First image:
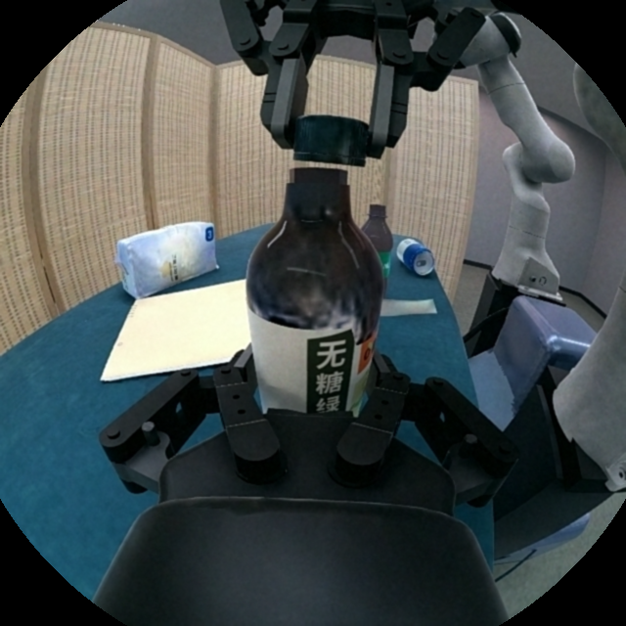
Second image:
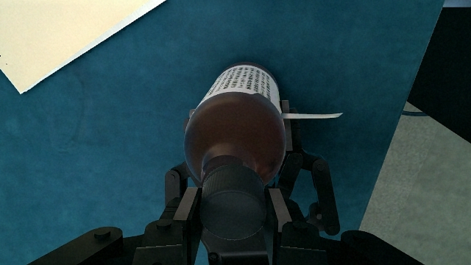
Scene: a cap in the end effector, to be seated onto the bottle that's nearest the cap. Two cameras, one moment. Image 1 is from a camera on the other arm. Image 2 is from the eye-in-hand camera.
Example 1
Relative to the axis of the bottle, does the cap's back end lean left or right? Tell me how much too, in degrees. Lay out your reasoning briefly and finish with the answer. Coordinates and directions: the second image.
Leading end at (233, 189)
10 mm back along its center line: (233, 203)
If it were straight, that would be at (231, 201)
The difference has a component of 1.8 px right
At about 2.19 px/mm, that's 1.8 / 2.19 = 0.8 mm
Its back end leans asin(0.8 / 10) = 5° that way, so its leading end points left
Answer: Right, 5°
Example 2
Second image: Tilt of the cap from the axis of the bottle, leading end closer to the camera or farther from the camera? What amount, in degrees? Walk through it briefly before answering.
Leading end at (233, 189)
10 mm back along its center line: (233, 203)
If it were straight, that would be at (231, 201)
The difference has a component of 1.9 px farther from the camera
At about 1.88 px/mm, that's 1.9 / 1.88 = 1.0 mm
Its back end leans asin(1.0 / 10) = 6° that way, so its leading end points closer to the camera
Answer: Closer, 6°
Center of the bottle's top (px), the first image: (318, 169)
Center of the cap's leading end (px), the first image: (329, 162)
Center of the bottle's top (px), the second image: (225, 185)
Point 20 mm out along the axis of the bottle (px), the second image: (220, 208)
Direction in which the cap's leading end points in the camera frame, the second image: [0.02, -0.46, 0.89]
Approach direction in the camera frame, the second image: [0.08, -0.35, 0.93]
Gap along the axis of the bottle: 3.0 mm
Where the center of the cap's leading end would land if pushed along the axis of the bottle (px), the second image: (234, 186)
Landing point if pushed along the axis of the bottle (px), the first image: (328, 169)
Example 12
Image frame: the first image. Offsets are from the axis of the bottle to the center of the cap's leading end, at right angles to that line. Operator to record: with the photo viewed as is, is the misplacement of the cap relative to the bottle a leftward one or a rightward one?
Rightward
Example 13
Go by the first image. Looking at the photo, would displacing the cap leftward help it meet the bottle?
Yes
